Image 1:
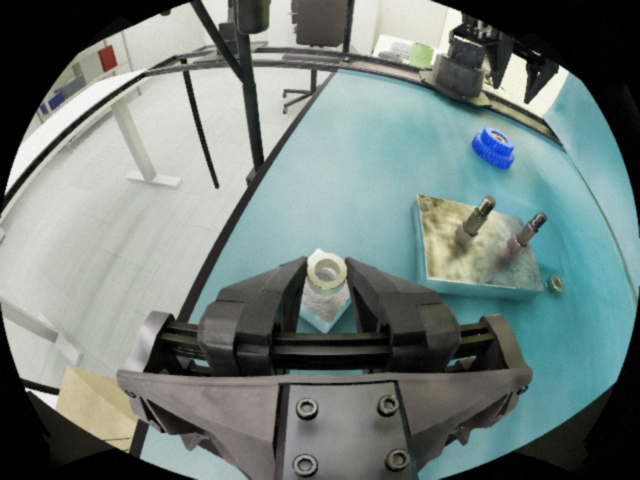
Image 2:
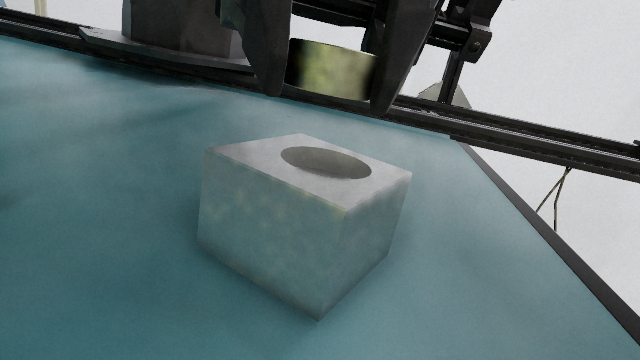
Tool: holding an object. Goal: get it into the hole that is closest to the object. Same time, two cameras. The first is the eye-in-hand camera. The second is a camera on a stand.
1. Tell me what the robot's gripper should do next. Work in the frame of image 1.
Tilt the object's top 2° away from the viewer, pivoting on its bottom. Move the object 4 mm to the left and 4 mm away from the viewer. Then guide it straight in.
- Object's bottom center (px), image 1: (326, 278)
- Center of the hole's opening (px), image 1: (319, 284)
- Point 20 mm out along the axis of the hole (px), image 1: (320, 271)
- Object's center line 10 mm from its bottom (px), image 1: (327, 271)
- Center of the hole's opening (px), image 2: (326, 161)
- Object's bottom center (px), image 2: (325, 91)
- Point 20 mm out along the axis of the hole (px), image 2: (340, 93)
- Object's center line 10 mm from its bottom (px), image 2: (333, 55)
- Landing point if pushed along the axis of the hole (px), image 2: (313, 155)
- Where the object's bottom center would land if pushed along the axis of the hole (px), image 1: (324, 289)
